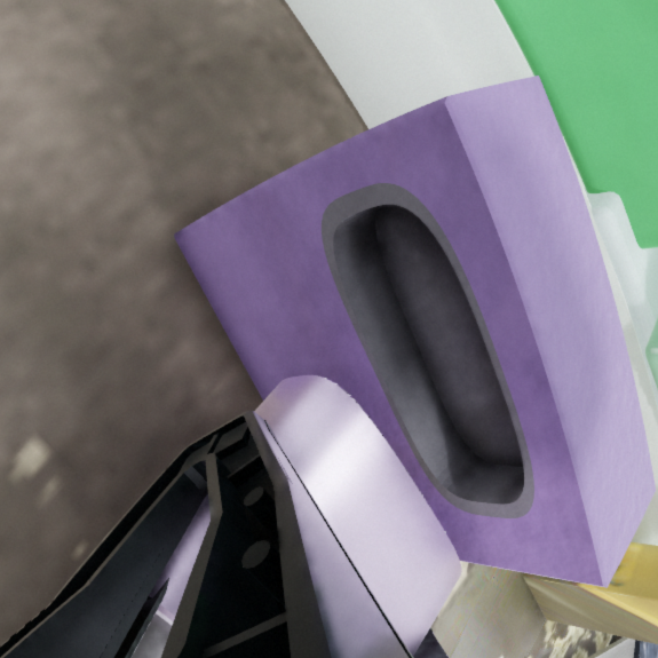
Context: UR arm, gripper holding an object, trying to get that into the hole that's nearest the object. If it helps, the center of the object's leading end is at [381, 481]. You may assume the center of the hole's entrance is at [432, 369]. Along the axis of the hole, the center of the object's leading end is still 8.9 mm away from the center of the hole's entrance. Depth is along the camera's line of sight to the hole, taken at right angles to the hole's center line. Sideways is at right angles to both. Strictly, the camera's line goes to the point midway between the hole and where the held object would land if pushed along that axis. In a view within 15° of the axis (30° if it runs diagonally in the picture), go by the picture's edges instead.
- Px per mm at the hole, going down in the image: 6.0
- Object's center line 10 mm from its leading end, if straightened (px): [348, 516]
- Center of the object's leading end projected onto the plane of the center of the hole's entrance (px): [408, 454]
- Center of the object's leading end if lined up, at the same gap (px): [402, 396]
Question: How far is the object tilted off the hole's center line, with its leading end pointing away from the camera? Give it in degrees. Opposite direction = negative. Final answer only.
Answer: -4
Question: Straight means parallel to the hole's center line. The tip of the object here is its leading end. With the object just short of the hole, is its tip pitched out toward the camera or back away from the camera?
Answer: Out toward the camera
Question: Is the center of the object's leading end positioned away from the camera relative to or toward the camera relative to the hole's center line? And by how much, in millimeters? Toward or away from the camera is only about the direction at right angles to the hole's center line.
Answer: Away, 21.5 mm
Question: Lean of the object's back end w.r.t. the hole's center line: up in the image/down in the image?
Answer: Down
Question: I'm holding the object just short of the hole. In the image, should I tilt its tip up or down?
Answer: Down
